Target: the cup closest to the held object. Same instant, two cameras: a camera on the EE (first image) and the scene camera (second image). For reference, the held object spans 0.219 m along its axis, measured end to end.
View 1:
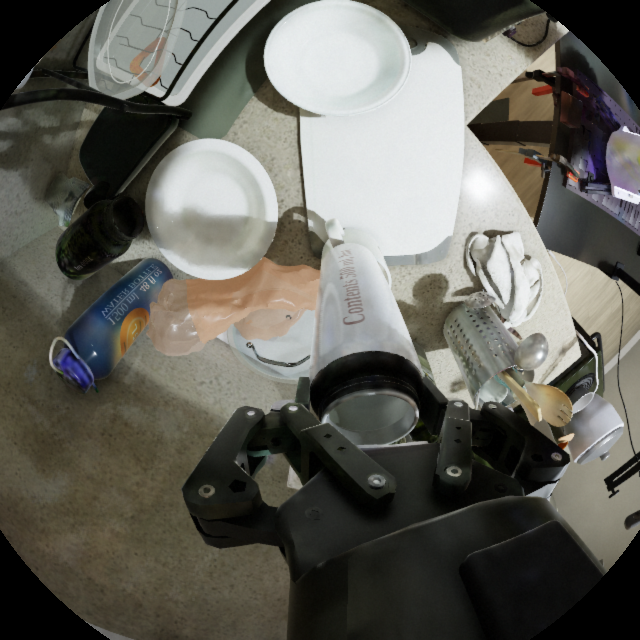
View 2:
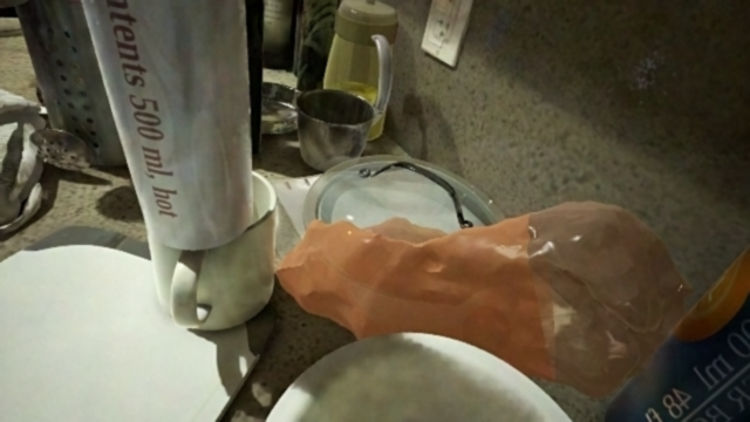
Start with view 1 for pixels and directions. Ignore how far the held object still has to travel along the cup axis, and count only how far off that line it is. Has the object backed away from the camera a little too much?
No

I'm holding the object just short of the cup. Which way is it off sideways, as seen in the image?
Left.

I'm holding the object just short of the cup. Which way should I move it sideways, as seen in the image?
Right.

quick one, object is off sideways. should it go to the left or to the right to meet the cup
to the right

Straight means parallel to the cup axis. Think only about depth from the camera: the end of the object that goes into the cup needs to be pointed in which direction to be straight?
Toward the camera

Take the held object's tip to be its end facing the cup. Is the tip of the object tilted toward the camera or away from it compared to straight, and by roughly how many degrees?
Away from the camera, 4°
